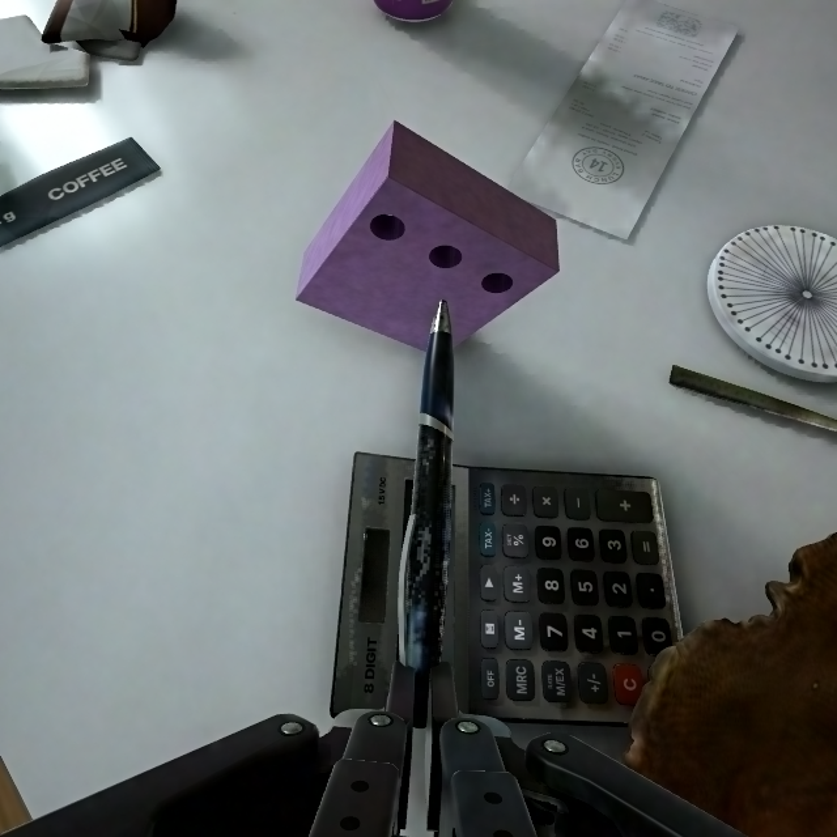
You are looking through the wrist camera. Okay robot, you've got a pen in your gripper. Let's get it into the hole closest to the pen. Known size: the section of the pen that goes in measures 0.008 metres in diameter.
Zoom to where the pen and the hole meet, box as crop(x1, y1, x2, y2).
crop(340, 180, 540, 380)
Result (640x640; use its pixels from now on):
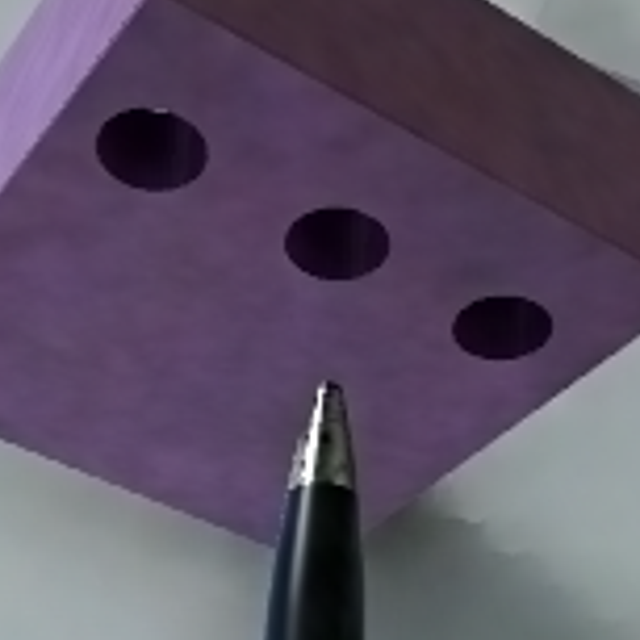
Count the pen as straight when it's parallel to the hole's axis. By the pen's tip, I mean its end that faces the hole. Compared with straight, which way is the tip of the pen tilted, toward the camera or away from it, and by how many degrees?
Toward the camera, 5°
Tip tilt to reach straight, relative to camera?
5° away from the camera.
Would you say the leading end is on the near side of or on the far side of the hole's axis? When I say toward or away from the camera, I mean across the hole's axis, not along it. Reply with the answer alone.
Near side
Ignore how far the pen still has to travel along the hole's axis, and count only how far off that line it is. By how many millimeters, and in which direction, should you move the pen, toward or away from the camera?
6.2 mm away from the camera
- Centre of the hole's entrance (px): (337, 245)
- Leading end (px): (328, 389)
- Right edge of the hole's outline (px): (390, 247)
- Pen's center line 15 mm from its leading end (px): (322, 504)
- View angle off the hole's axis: 49 degrees
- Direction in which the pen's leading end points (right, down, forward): [0.06, -0.94, 0.33]
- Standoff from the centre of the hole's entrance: 27.0 mm
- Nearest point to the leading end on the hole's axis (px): (328, 421)
